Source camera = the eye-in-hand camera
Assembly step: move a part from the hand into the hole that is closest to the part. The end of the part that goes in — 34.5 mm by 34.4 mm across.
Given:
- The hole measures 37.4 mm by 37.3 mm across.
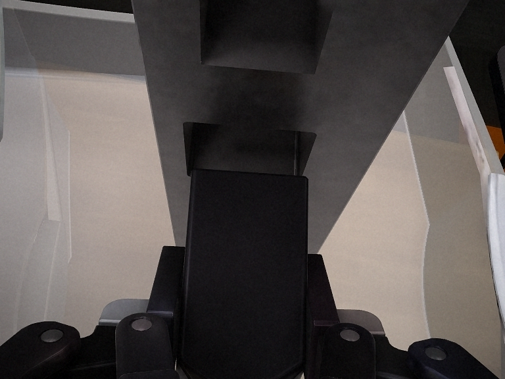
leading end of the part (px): (244, 184)
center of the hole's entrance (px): (246, 156)
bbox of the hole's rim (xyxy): [182, 121, 317, 185]
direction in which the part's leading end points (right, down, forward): [0.04, -0.97, 0.23]
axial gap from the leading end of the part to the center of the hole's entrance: 6.1 mm
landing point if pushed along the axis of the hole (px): (246, 166)
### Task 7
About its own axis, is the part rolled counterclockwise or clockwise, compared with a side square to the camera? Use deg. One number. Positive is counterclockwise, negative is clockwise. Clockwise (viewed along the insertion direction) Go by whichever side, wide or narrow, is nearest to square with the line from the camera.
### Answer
-5
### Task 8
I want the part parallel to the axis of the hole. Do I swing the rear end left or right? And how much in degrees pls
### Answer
1° left
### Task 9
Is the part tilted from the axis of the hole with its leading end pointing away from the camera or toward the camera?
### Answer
toward
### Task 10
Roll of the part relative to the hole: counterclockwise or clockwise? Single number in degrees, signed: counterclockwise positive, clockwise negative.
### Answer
-3
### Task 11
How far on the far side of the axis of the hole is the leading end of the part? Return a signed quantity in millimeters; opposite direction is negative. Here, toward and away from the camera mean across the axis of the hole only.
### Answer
7.3
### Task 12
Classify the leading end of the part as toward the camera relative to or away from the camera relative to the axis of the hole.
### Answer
away
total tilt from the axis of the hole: 10°
